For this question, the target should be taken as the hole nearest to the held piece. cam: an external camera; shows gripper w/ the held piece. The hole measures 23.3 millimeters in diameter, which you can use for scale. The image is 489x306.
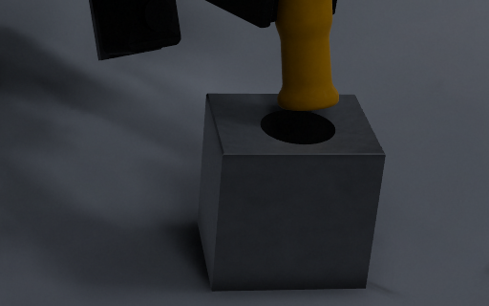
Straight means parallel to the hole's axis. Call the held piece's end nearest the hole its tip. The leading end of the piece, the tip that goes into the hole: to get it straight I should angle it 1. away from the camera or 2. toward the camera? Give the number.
1

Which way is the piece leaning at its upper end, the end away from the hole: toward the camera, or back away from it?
Back away from it

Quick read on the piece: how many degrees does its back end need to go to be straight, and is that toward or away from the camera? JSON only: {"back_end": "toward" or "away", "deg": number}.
{"back_end": "toward", "deg": 13.4}

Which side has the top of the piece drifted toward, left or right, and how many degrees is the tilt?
Left, 9.4°

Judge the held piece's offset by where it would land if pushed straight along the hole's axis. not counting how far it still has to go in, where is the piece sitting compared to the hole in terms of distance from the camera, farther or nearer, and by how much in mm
farther, 6 mm

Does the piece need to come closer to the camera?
Yes.

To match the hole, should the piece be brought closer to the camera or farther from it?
Closer

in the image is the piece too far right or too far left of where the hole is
too far right

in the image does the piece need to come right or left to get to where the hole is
left
